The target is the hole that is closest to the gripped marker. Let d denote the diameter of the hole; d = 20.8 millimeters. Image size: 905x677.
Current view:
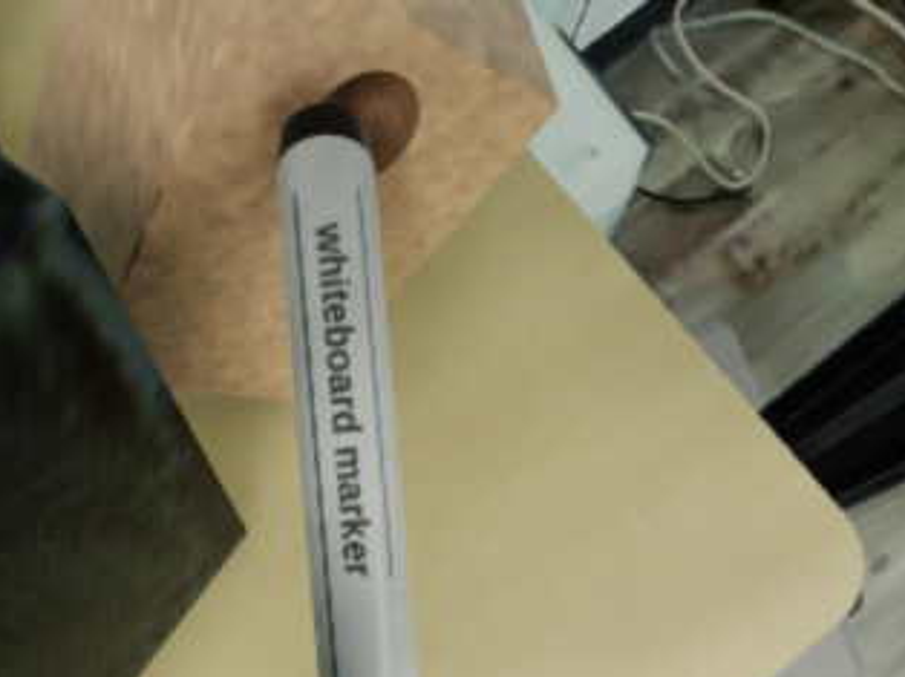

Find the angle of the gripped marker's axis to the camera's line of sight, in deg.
50°
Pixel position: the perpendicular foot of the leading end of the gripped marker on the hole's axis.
[370, 153]
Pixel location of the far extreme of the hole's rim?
[376, 176]
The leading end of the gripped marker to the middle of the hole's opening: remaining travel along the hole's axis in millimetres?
4.3 mm
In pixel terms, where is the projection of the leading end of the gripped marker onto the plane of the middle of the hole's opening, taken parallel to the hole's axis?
[314, 113]
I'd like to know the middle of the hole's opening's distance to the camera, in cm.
15.2 cm
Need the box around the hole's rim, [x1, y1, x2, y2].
[305, 70, 419, 184]
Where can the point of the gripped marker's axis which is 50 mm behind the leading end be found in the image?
[347, 438]
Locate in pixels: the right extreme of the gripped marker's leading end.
[365, 123]
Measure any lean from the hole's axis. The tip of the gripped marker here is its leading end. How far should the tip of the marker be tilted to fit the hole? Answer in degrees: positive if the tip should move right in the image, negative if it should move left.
-13°
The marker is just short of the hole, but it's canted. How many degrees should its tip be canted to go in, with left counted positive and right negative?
+13°
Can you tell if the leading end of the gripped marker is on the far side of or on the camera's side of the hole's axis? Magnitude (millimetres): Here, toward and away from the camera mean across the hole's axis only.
Camera's side, 8.1 mm
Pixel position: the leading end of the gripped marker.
[322, 136]
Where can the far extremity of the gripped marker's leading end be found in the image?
[334, 169]
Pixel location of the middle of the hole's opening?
[362, 132]
